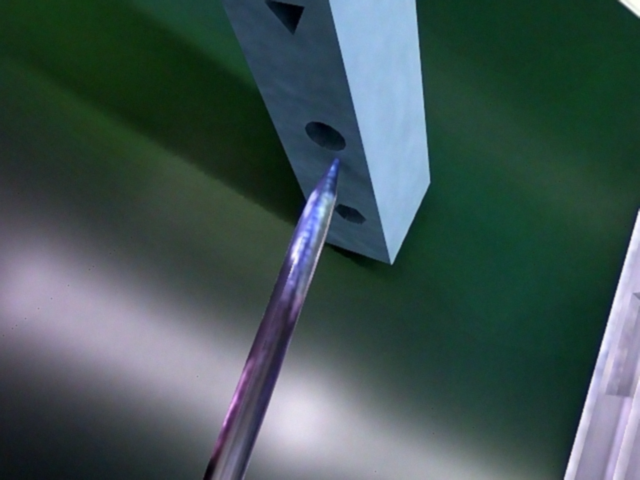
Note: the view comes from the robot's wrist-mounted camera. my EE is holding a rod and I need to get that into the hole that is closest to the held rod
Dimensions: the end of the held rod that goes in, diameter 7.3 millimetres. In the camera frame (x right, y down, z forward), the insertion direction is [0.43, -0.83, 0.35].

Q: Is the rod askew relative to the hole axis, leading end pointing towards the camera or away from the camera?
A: Away
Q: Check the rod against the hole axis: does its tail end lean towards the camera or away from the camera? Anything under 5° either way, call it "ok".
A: Towards
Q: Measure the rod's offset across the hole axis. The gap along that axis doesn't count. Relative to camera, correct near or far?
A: Near
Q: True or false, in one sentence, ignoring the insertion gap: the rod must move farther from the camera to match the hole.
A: False, it must not move farther from the camera.
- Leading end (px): (336, 160)
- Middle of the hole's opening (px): (325, 136)
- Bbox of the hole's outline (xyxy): [305, 121, 345, 150]
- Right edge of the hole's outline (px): (345, 147)
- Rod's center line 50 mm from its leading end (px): (280, 316)
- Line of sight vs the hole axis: 61.0°
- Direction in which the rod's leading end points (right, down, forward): [0.29, -0.84, 0.45]
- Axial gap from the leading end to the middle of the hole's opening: 0.5 mm
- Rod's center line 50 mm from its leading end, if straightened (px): (254, 311)
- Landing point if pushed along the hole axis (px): (337, 159)
